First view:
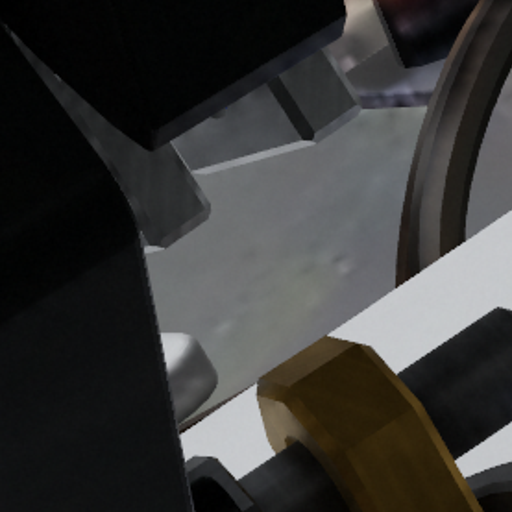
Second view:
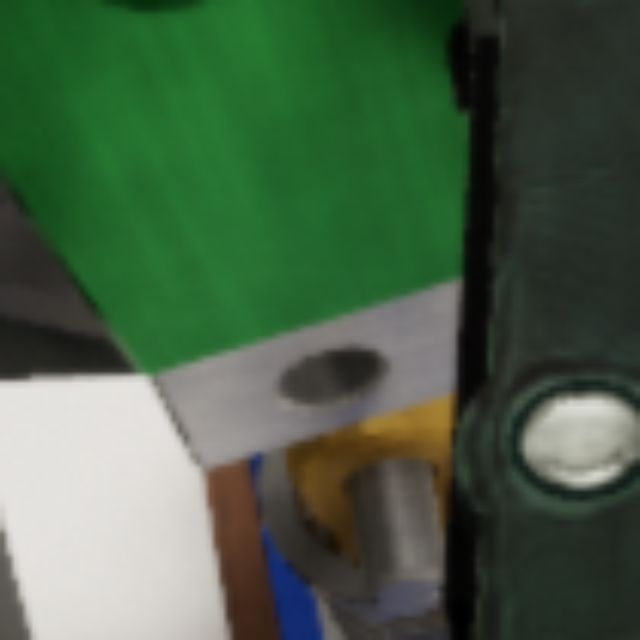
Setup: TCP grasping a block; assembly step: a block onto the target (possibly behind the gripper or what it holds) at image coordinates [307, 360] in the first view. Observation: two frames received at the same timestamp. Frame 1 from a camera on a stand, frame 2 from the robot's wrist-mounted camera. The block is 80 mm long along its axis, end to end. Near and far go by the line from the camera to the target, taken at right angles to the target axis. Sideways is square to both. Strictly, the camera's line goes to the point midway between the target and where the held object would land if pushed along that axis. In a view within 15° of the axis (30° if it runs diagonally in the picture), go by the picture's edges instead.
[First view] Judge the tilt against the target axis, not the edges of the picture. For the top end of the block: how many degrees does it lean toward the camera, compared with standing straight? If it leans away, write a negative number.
-4.6°
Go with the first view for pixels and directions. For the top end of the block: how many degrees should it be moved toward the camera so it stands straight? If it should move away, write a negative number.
+4.6°
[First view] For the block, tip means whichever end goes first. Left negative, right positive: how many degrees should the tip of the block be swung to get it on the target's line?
-2.1°
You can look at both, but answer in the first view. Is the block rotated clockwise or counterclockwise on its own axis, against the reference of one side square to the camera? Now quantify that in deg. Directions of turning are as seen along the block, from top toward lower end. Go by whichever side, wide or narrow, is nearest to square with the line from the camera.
Counterclockwise, 19.0°
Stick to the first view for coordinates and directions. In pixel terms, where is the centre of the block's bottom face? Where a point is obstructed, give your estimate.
(206, 196)
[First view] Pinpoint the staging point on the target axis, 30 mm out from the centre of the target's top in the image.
(101, 18)
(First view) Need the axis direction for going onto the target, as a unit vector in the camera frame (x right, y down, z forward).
[0.46, 0.83, 0.30]
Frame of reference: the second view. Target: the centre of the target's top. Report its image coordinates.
(360, 406)
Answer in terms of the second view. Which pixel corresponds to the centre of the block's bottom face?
(318, 334)
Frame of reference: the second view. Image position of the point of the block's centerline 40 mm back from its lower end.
(220, 49)
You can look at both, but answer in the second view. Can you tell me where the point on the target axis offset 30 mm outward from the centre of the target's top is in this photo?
(274, 250)
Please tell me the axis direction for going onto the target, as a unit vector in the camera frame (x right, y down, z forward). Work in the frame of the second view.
[0.26, 0.55, 0.80]
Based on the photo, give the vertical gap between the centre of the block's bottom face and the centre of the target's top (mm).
14.8 mm
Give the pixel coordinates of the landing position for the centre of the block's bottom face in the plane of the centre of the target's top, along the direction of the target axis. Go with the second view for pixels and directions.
(356, 405)
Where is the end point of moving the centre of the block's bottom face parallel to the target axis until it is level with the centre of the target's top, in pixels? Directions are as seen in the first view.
(306, 362)
